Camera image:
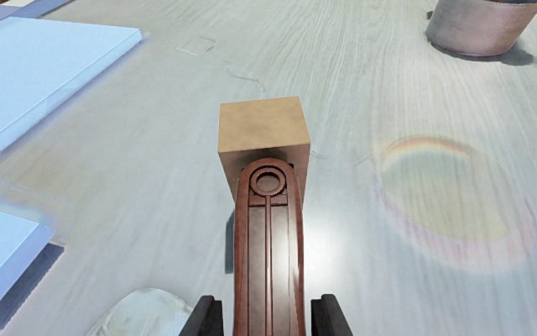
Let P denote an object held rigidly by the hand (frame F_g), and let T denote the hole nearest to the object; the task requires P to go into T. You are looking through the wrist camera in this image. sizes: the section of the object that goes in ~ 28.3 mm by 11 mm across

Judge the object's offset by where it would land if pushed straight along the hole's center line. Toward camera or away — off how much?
14 mm toward the camera.
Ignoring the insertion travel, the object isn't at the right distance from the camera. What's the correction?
Move it farther from the camera.
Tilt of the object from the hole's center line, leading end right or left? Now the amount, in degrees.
5° right
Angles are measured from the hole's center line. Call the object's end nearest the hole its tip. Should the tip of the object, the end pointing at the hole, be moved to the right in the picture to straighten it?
No
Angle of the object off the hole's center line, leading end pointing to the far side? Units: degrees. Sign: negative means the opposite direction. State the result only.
1
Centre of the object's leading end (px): (268, 163)
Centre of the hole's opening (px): (267, 172)
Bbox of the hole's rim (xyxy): [240, 162, 294, 180]
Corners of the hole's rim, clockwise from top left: (240, 168), (294, 162), (293, 175), (243, 180)
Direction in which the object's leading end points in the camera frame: [-0.01, -0.78, 0.62]
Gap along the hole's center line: 5 mm
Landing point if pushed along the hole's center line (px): (267, 156)
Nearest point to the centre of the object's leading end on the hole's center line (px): (268, 178)
